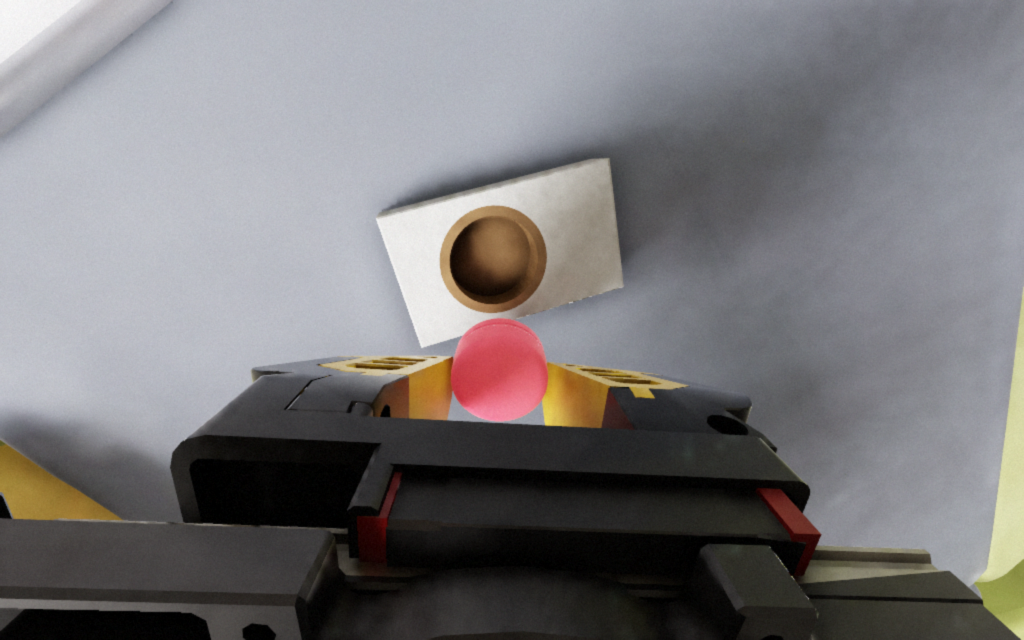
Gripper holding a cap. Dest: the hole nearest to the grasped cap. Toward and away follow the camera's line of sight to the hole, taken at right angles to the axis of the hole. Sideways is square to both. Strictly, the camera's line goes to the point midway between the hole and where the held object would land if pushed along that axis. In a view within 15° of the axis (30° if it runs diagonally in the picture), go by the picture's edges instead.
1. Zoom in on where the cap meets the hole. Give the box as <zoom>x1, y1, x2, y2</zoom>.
<zoom>270, 170, 620, 520</zoom>
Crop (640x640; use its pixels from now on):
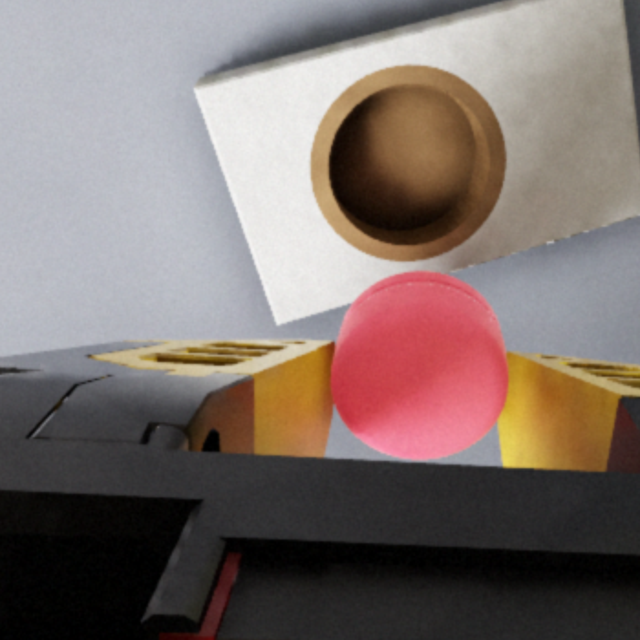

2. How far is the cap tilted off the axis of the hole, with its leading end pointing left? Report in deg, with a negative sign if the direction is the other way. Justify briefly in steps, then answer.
Leading end at [420, 344]
10 mm back along its center line: [420, 371]
If it were straight, that would be at [432, 368]
The difference has a component of 11.7 px left
At about 5.57 px/mm, that's 11.7 / 5.57 = 2.1 mm
Its rear end leans asin(2.1 / 10) = 12° that way, so its leading end points right
Answer: -12

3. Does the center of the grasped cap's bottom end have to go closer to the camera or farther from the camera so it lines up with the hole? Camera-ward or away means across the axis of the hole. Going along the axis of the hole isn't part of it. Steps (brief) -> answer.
Leading end at [420, 344], hole at [410, 167]
Gap along the axis ≈ 16.0 mm
Pushed straight in, it lands at [405, 311]
Its miss has a component of 120.2 px farther from the camera
Scale that way ≈ 4.56 px/mm
Offset = 120.2 / 4.56 = 26.4 mm
Answer: Closer

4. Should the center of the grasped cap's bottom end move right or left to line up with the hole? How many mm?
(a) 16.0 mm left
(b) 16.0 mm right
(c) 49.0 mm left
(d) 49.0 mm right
b
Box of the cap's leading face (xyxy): [339, 269, 502, 412]
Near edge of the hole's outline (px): [369, 95]
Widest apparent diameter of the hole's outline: 164 px
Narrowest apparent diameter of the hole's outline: 158 px
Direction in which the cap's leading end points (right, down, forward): [-0.02, -0.40, 0.92]
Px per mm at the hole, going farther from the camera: 4.9
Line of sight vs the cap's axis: 29 degrees
